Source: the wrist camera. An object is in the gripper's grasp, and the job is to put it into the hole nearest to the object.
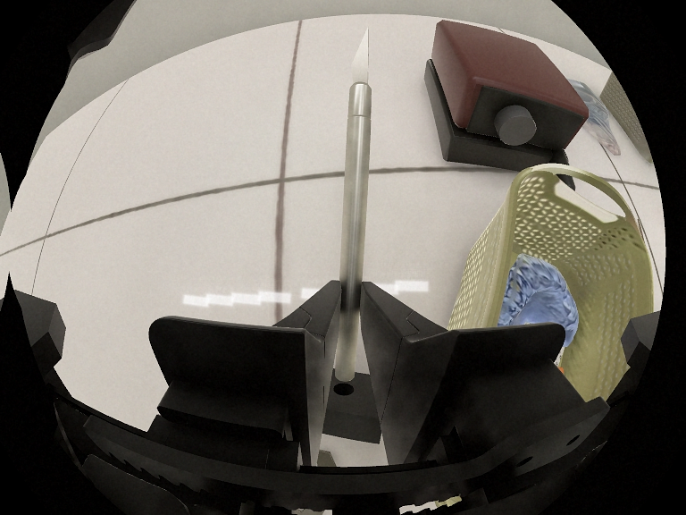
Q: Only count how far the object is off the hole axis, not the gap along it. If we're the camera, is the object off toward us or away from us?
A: toward us

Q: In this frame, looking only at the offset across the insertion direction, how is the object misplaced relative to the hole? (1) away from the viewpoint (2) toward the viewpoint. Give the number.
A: 2
